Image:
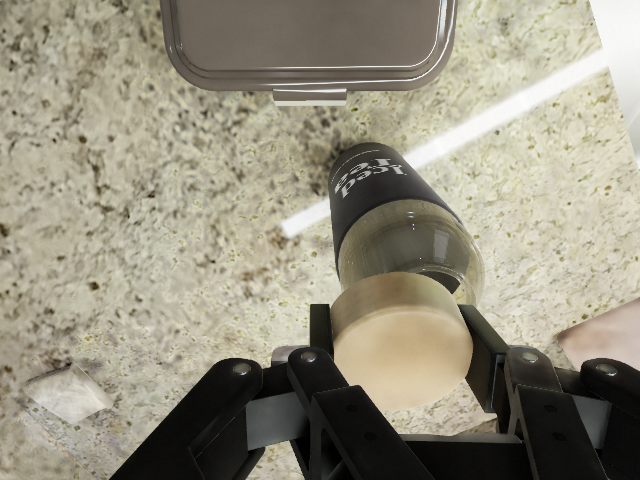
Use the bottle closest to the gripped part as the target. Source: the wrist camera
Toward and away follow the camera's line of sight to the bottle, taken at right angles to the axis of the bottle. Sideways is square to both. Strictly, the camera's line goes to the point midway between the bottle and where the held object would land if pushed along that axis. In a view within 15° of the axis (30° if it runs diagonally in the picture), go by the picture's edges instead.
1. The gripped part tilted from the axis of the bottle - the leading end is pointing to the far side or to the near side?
Near side
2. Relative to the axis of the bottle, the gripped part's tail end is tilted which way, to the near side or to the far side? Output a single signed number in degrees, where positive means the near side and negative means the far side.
-9
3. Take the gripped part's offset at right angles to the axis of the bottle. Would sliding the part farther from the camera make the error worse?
No
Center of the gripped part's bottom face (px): (391,322)
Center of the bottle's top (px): (426,311)
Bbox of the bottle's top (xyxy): [376, 266, 477, 353]
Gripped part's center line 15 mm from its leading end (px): (397,351)
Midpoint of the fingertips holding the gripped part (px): (388,324)
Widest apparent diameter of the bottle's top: 102 px
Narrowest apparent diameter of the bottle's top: 85 px
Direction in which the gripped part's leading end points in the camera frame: [-0.02, -0.52, 0.86]
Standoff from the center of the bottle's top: 12.4 mm
